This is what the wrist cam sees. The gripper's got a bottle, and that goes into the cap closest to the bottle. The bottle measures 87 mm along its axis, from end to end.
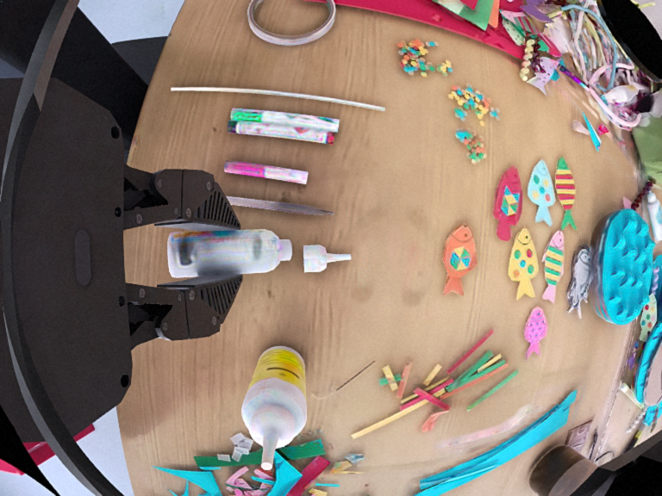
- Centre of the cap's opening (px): (303, 258)
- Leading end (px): (288, 249)
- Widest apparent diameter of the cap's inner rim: 23 px
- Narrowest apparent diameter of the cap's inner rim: 0 px
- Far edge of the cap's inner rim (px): (303, 258)
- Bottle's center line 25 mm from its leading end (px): (255, 251)
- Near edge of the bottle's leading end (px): (292, 249)
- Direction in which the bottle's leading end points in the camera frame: [0.90, -0.04, 0.44]
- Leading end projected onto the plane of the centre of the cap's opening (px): (303, 249)
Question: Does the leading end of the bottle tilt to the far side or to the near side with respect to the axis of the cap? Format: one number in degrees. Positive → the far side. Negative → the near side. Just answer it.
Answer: 21
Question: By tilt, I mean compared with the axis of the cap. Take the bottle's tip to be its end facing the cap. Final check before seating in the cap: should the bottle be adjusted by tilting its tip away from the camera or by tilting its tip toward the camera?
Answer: It should be adjusted by tilting its tip 21° toward the camera.
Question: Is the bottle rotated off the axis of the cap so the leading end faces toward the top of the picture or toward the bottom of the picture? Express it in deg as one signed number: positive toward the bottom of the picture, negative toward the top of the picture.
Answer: -1
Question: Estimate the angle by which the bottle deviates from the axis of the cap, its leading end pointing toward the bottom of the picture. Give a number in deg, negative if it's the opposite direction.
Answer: -1
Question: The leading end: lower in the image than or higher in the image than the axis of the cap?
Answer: Higher
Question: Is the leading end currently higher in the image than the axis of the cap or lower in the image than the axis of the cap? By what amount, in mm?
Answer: 7.2 mm higher
